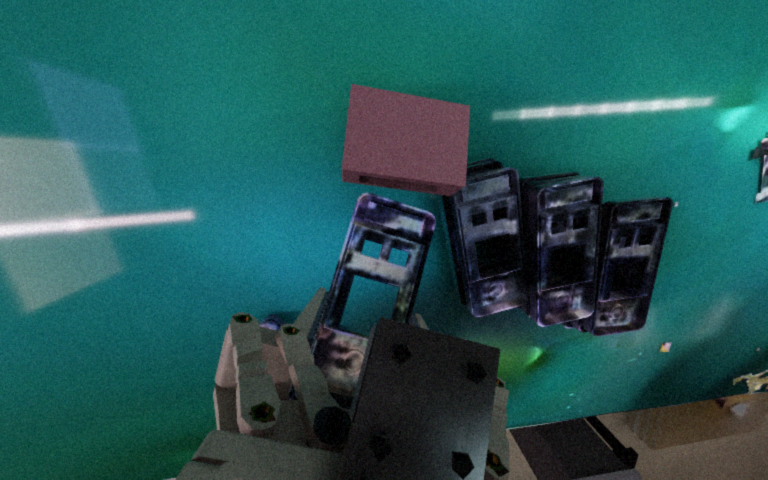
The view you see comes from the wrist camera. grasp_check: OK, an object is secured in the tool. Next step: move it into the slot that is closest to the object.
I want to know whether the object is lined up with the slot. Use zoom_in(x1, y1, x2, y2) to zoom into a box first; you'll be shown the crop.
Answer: zoom_in(190, 80, 560, 450)
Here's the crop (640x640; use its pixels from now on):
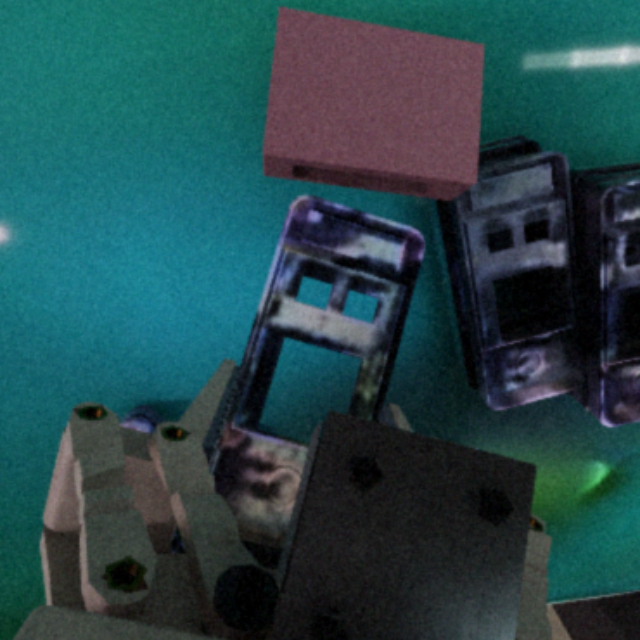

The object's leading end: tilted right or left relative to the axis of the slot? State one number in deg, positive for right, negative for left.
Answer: +11

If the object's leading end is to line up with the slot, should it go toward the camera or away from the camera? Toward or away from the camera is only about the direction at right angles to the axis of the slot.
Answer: Toward

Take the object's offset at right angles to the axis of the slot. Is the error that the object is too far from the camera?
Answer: Yes

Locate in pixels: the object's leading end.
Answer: (360, 214)

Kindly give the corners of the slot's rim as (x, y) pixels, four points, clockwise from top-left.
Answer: (293, 164), (441, 185), (429, 194), (291, 176)

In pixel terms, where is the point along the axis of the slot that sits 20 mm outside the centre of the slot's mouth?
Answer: (361, 230)

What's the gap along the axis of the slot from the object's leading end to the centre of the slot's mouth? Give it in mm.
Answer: 11.4 mm

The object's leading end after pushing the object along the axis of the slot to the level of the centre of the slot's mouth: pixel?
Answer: (362, 187)

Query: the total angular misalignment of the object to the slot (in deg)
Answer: 11°
